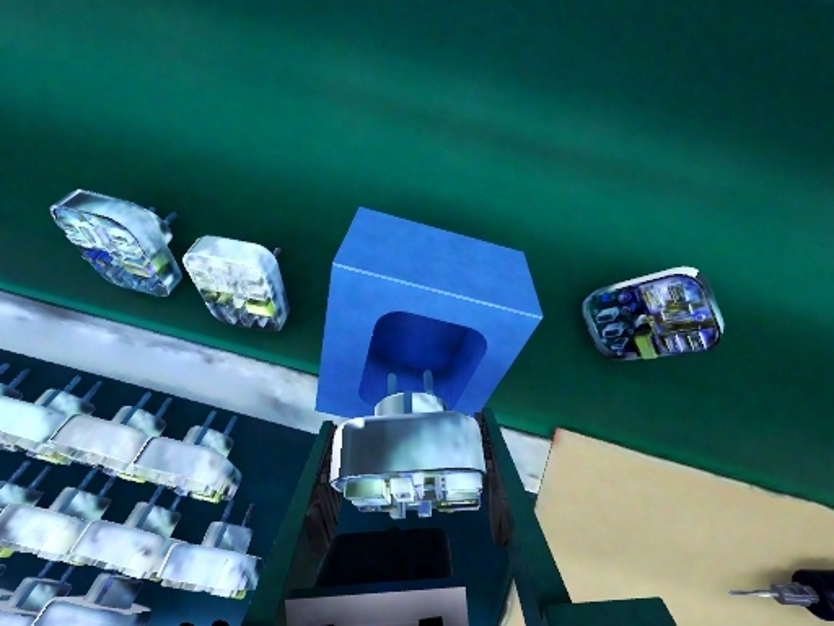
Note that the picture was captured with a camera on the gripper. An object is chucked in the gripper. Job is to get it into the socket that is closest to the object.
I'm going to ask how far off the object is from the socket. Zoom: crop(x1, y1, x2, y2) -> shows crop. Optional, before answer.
crop(250, 220, 580, 550)
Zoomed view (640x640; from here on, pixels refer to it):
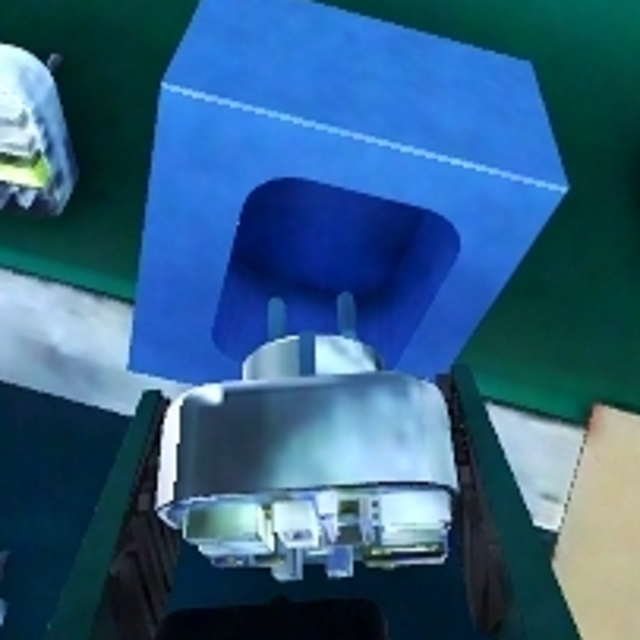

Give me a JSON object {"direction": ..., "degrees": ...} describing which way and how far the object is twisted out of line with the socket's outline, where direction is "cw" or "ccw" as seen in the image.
{"direction": "ccw", "degrees": 19}

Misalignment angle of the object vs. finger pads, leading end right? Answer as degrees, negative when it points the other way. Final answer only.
1

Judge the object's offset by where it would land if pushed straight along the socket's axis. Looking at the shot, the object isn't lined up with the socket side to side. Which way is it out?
Left

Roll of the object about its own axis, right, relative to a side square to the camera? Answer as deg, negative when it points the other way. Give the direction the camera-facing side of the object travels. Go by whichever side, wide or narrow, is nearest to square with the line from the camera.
-4

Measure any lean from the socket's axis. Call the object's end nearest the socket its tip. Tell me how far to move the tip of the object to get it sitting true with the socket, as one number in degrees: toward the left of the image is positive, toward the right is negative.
-8°

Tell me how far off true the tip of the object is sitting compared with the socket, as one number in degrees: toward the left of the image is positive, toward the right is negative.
8°

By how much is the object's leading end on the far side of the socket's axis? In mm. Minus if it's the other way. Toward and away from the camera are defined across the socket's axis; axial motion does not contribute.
-4.8

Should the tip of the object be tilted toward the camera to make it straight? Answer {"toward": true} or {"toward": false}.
{"toward": false}

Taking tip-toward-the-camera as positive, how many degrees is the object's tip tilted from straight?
12 degrees

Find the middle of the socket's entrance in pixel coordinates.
[325, 297]

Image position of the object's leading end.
[310, 296]

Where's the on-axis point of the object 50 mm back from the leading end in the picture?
[318, 490]

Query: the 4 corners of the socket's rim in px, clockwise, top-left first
[252, 165], [478, 221], [379, 394], [205, 356]

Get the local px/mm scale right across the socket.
3.5

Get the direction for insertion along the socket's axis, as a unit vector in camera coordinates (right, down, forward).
[0.08, -0.64, 0.76]

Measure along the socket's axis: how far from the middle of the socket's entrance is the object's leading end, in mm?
4.3 mm

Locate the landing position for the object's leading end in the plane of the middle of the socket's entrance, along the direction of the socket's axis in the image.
[312, 284]

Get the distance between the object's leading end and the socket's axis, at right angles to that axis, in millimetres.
6.3 mm
